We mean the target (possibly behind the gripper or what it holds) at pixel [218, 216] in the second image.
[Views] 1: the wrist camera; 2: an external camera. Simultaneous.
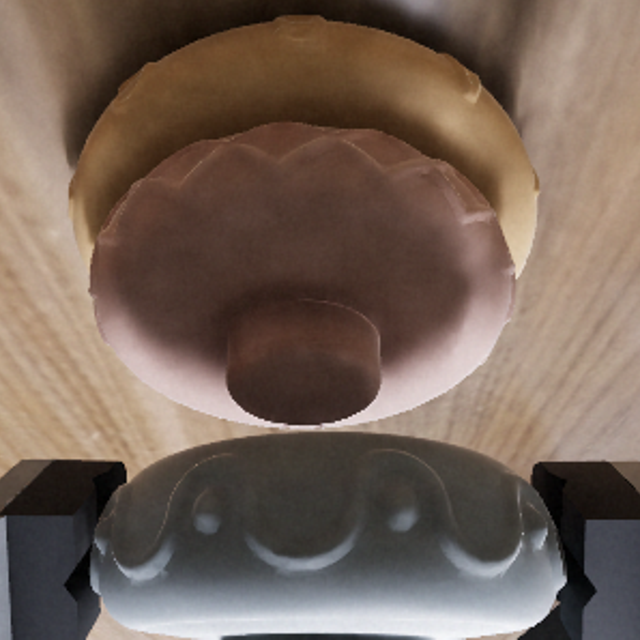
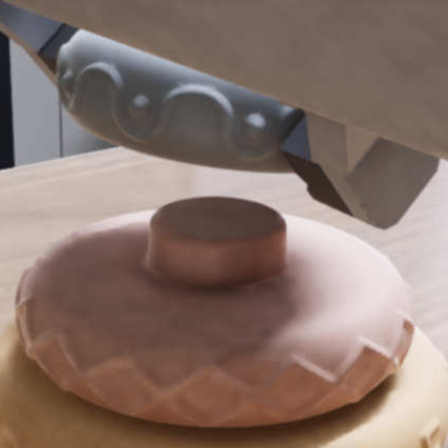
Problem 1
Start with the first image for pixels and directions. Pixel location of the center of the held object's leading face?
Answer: [325, 487]
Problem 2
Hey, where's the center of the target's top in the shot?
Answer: [304, 392]
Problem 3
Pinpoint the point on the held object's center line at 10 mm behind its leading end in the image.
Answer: [326, 565]
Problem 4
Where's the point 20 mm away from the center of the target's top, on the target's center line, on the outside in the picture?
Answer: [304, 524]
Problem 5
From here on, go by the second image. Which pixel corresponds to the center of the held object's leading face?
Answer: [217, 136]
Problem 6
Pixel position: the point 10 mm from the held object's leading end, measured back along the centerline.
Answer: [225, 83]
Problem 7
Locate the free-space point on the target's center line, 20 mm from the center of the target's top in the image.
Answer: [221, 112]
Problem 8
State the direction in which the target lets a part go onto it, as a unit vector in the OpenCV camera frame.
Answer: [-0.03, 0.91, 0.41]
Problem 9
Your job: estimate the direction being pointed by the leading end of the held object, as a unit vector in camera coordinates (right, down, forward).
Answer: [-0.14, 0.93, 0.34]
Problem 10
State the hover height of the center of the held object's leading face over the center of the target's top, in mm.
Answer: 14.4
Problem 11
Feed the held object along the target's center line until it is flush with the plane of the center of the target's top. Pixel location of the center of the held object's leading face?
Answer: [215, 209]
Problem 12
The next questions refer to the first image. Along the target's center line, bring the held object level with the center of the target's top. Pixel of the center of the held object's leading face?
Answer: [323, 398]
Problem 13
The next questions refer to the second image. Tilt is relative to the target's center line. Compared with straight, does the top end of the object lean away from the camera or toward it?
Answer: away
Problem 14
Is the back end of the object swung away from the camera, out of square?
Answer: Yes
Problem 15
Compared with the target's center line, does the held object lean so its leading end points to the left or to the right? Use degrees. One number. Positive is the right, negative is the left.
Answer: -6
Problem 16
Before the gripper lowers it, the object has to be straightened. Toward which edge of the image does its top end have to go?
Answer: Left
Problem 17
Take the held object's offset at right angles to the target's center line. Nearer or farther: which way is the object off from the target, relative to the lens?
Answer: Farther
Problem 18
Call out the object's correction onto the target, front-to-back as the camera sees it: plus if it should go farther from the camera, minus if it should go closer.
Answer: -3.7 mm
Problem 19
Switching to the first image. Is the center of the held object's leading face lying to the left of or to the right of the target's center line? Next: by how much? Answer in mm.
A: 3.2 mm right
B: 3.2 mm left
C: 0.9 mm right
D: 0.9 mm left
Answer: A
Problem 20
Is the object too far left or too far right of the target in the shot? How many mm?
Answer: Right, 3.2 mm
